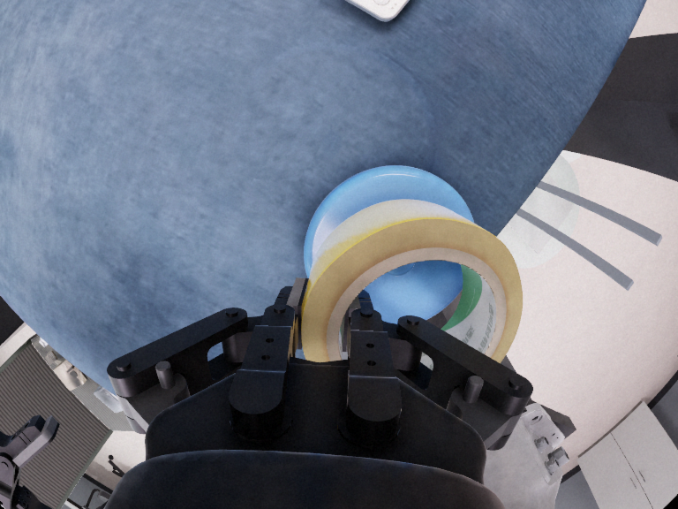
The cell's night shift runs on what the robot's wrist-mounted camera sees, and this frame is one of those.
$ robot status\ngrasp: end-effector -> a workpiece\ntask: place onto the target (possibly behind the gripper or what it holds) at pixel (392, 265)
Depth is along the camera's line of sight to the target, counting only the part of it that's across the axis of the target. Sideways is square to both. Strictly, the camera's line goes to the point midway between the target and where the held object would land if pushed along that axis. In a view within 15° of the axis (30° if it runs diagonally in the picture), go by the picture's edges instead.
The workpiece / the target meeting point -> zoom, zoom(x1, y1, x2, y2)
zoom(250, 170, 490, 410)
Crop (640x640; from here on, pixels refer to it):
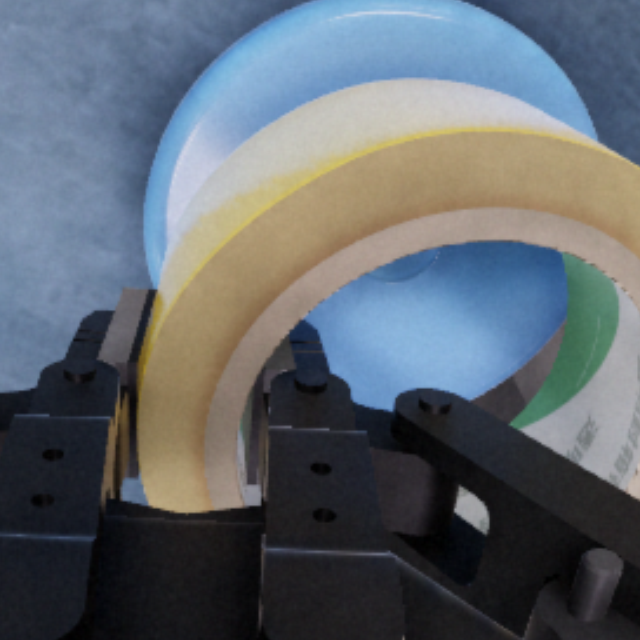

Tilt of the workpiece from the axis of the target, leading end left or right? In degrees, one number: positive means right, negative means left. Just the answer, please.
-3

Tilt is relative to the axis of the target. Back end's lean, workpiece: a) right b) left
a

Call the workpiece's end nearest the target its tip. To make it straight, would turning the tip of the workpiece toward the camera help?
Yes

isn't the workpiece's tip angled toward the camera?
no

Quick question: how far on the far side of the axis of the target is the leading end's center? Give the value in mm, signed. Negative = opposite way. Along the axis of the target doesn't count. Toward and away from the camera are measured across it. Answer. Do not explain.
14.7

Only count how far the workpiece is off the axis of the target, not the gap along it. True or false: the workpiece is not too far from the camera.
False

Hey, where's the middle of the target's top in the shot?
(379, 254)

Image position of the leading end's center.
(404, 321)

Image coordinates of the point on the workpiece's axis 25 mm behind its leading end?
(429, 379)

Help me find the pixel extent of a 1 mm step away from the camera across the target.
4.0

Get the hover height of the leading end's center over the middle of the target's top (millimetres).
6.3 mm

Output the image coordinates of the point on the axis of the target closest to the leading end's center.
(383, 267)

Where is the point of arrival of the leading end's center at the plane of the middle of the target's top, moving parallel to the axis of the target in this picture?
(399, 307)
